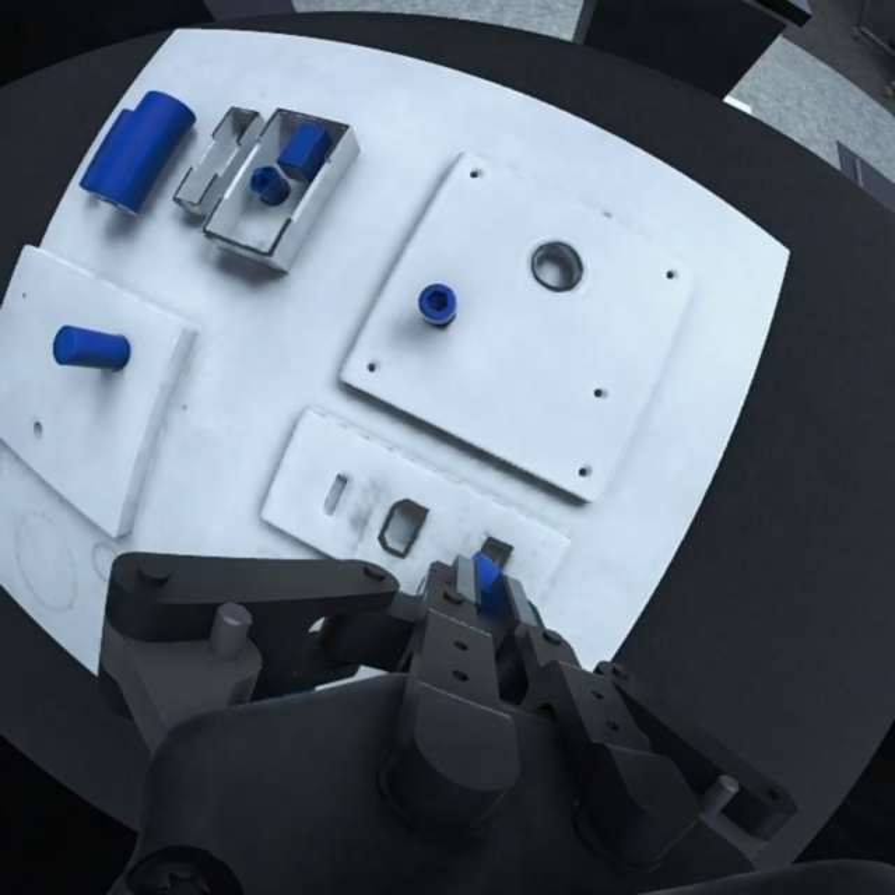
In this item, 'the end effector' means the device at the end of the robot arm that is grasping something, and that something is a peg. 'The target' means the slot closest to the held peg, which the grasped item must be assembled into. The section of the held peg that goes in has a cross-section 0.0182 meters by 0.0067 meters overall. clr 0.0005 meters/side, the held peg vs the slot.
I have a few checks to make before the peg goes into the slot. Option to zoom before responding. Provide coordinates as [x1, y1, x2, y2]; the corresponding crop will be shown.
[410, 480, 550, 620]
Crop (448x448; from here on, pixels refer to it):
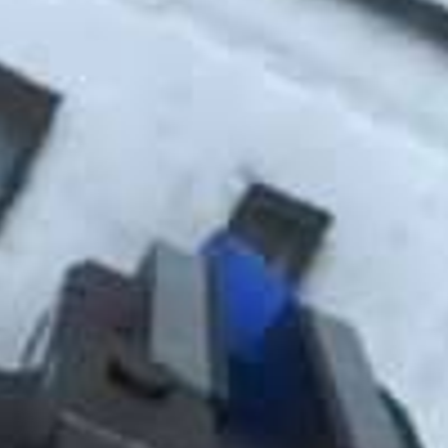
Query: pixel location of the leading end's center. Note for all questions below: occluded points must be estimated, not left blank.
[192, 302]
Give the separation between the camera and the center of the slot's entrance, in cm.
17.8 cm
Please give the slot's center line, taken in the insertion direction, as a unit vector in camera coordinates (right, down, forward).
[0.02, -0.07, 1.00]
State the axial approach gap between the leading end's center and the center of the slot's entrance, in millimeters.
7.7 mm
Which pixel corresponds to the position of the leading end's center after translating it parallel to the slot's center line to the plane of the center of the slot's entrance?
[191, 280]
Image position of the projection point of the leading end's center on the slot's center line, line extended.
[252, 305]
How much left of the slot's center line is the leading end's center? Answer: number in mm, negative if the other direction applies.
6.8
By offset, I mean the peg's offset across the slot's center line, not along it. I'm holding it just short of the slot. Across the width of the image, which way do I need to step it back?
To the right.
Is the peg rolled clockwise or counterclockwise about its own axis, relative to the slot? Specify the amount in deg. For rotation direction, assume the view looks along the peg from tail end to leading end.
Clockwise, 12°
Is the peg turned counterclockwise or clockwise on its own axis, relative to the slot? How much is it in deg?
Clockwise, 12°
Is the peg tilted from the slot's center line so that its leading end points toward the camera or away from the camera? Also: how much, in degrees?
Away, 1°
